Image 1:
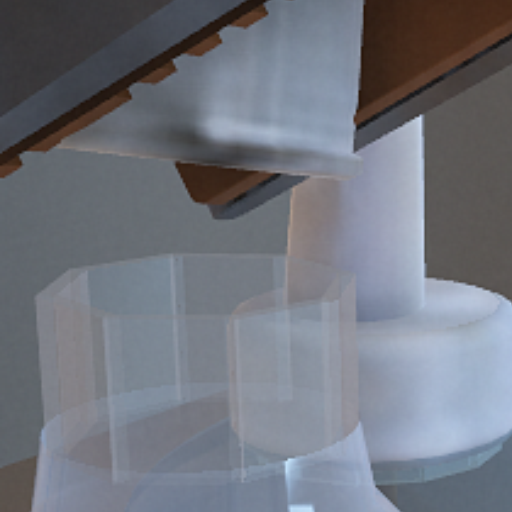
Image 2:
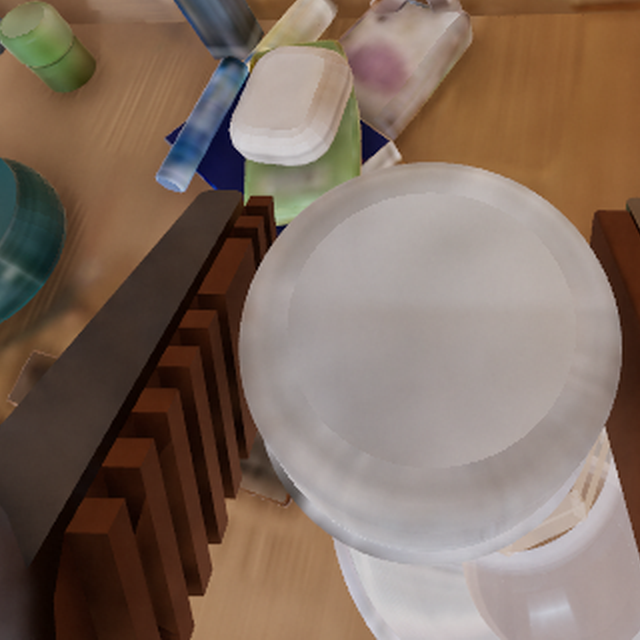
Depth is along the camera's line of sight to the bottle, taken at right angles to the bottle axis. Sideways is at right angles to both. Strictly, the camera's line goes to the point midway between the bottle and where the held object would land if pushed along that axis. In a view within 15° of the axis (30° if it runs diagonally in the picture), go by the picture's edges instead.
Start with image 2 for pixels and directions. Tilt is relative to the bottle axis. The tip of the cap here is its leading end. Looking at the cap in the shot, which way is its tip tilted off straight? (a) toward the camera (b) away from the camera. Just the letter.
b
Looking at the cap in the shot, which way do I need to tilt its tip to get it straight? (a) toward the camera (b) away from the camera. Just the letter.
a
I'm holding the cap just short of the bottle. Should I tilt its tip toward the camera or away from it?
Toward the camera.
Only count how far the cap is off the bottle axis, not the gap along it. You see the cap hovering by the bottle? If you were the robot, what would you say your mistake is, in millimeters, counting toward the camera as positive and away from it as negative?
-2.3 mm
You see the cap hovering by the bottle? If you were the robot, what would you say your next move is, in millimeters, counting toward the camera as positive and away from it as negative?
+2.3 mm
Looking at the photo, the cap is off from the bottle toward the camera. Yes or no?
No
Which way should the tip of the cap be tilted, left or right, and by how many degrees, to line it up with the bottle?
Right, 10 degrees
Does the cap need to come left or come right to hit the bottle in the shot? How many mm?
Right, 3.5 mm
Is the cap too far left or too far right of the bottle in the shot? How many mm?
Left, 3.5 mm
